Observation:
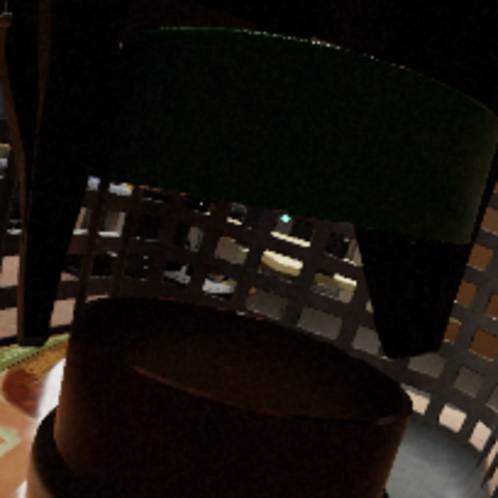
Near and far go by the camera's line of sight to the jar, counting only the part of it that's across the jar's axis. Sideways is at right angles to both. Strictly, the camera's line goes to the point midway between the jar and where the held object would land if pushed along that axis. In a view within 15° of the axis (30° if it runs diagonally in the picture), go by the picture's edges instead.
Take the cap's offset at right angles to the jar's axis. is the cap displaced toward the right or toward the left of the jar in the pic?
toward the left

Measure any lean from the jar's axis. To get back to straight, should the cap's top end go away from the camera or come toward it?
Away

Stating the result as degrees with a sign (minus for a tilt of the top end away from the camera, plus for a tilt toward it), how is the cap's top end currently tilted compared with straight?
+3°

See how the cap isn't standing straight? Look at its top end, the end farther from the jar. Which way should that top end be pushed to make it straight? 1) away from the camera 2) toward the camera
1

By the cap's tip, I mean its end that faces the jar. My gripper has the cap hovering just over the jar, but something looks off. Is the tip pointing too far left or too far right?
Too far right.

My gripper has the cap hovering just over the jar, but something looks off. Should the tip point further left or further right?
Further left.

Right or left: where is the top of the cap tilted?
left

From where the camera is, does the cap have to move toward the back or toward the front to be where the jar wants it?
front

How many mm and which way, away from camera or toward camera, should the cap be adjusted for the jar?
6 mm toward the camera.

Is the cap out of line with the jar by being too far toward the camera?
No
